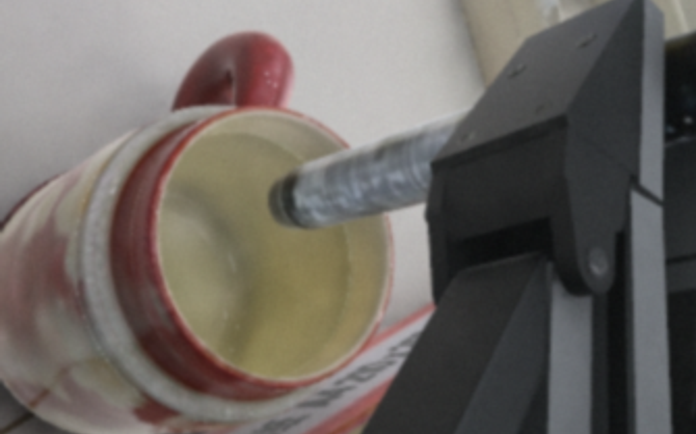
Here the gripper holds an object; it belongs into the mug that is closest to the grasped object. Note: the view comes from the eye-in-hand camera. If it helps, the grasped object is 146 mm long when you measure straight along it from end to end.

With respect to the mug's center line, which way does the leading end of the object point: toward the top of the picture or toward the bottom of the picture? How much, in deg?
Up, 4°

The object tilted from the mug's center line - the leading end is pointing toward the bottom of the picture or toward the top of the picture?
Up

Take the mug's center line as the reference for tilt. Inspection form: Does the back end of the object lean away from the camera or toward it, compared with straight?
The back end leans 6° toward the camera.

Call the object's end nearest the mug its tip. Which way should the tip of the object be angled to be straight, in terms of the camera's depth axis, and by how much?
Toward the camera, 6°

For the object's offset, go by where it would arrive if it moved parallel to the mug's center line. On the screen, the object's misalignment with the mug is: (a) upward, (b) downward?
(a) upward

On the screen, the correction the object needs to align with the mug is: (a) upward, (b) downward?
(b) downward
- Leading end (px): (290, 202)
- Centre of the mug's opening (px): (289, 239)
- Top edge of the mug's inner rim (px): (241, 115)
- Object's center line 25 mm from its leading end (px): (344, 187)

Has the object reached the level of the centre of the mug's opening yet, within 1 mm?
No
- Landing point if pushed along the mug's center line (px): (281, 206)
